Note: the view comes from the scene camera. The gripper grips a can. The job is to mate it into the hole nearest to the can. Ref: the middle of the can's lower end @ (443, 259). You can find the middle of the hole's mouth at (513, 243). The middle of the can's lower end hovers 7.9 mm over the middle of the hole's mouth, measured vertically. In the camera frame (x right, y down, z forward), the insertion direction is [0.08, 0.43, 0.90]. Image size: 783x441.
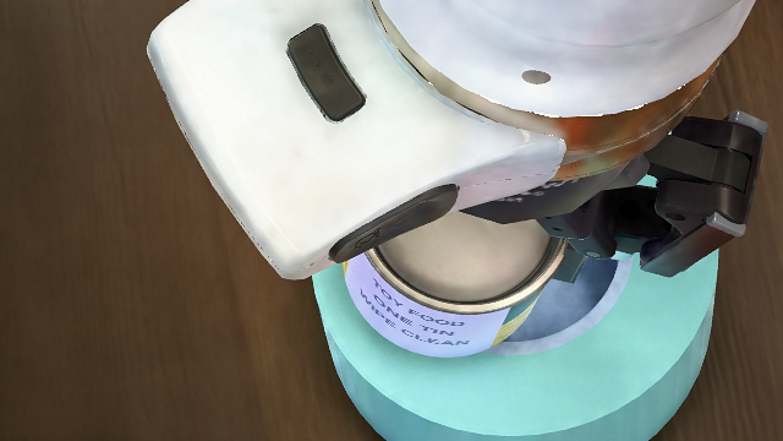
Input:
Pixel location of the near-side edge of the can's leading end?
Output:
(451, 357)
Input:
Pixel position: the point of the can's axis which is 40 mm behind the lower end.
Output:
(458, 220)
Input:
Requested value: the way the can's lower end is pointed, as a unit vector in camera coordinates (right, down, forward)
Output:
[-0.09, 0.30, 0.95]
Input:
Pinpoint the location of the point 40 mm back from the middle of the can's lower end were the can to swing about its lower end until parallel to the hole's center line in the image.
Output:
(435, 203)
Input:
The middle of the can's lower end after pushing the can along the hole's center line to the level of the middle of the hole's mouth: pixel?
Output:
(444, 269)
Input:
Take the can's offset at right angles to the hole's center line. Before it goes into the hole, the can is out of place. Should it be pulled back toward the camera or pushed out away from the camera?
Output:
Pushed out
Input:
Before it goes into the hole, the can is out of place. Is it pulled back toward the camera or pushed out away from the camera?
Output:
Pulled back
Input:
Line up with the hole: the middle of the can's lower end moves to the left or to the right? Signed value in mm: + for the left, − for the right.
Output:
-22
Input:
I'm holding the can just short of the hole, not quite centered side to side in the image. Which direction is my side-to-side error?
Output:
Leftward.
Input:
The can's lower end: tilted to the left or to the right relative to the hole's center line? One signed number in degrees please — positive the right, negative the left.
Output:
-9
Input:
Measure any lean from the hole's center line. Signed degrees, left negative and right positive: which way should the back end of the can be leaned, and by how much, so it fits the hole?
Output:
-9°
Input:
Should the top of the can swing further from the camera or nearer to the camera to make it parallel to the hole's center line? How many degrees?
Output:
Further, 9°
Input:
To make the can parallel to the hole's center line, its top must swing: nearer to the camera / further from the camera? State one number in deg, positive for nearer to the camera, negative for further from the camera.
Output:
-9
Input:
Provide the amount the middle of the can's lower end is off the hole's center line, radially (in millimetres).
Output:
23 mm
